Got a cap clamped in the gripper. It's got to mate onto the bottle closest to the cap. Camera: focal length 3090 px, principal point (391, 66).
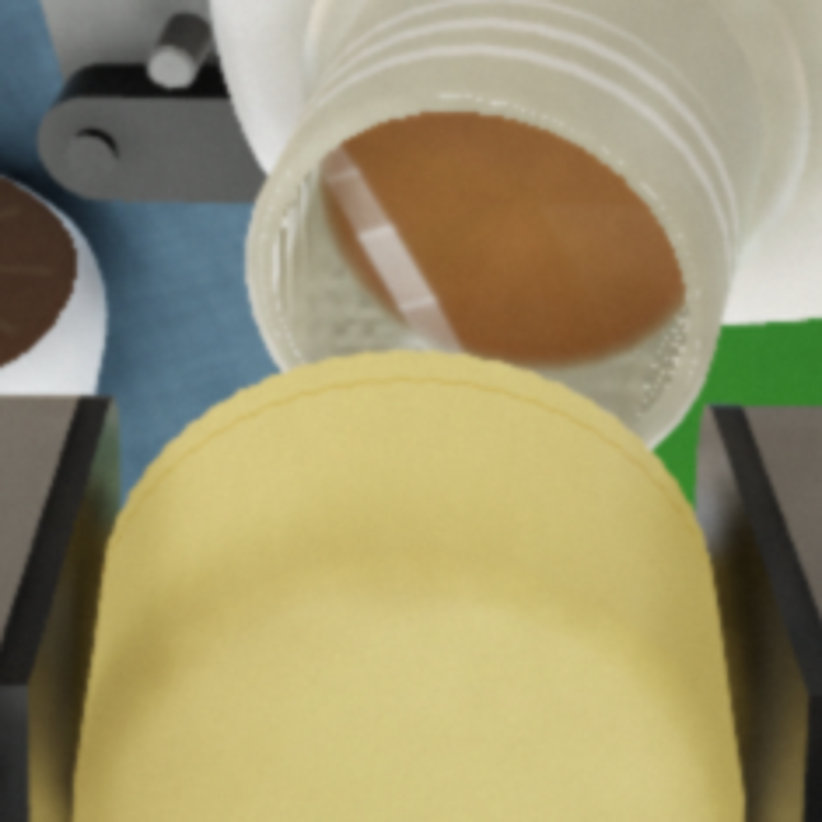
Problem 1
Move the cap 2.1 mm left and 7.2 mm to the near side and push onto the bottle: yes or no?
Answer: No. Tilt the cap's back end 11° left and 8° to the far side, pivoting on its leading end. Then make that move, and push it straight on.
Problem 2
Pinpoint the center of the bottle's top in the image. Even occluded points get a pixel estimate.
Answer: (477, 297)
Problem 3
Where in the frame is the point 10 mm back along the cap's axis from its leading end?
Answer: (407, 738)
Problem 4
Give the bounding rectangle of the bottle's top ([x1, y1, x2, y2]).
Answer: [244, 88, 718, 493]
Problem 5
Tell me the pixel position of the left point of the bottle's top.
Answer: (249, 214)
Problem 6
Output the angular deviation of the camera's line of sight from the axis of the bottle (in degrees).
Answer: 36°
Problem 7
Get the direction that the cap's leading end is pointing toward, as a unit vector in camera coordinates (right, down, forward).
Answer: [0.00, -0.42, 0.91]
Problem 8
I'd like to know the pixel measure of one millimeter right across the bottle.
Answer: 18.7
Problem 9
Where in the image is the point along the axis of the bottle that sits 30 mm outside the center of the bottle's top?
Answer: (341, 661)
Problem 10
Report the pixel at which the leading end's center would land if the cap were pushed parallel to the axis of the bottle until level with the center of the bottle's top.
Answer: (477, 411)
